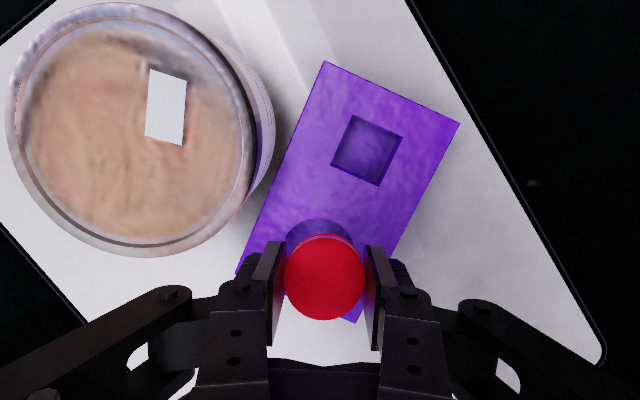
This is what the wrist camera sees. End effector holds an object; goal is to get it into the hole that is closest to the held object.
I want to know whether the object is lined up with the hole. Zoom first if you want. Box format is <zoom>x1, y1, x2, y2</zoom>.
<zoom>240, 150, 400, 310</zoom>
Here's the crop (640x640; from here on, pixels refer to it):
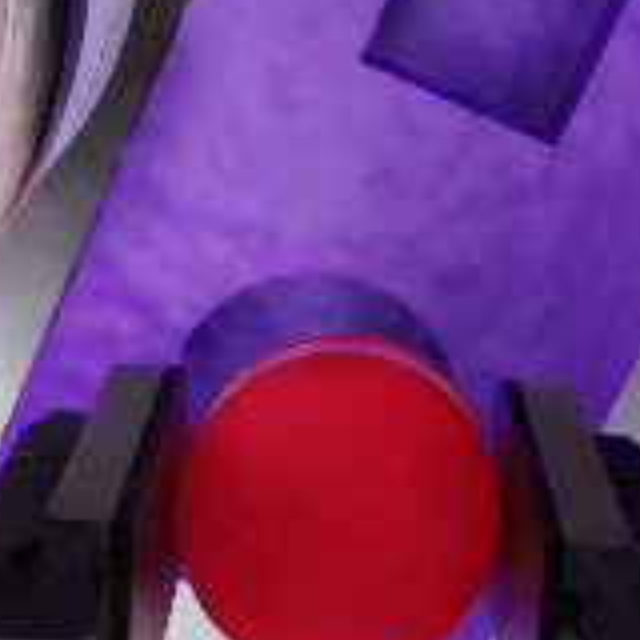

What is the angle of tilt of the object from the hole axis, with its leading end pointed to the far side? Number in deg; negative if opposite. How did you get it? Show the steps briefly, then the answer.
Leading end at (336, 489)
10 mm back along its center line: (336, 509)
If it were straight, that would be at (335, 535)
The difference has a component of 24.3 px to the near side
At about 10.07 px/mm, that's 24.3 / 10.07 = 2.4 mm
Its tail end leans asin(2.4 / 10) = 14° that way, so its leading end points to the far side
Final answer: 14

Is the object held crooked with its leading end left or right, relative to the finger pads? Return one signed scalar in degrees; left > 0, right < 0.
0

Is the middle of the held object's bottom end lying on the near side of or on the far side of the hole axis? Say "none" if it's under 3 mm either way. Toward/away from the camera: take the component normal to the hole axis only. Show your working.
Leading end at (336, 489), hole at (310, 415)
Gap along the axis ≈ 22.4 mm
Pushed straight in, it lands at (340, 403)
Its miss has a component of 14.1 px to the near side
Scale that way ≈ 8.45 px/mm
Offset = 14.1 / 8.45 = 1.7 mm
Final answer: none
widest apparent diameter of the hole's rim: 293 px
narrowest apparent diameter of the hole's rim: 278 px
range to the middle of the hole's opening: 18.2 cm
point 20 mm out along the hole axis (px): (304, 492)
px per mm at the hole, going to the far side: 8.4
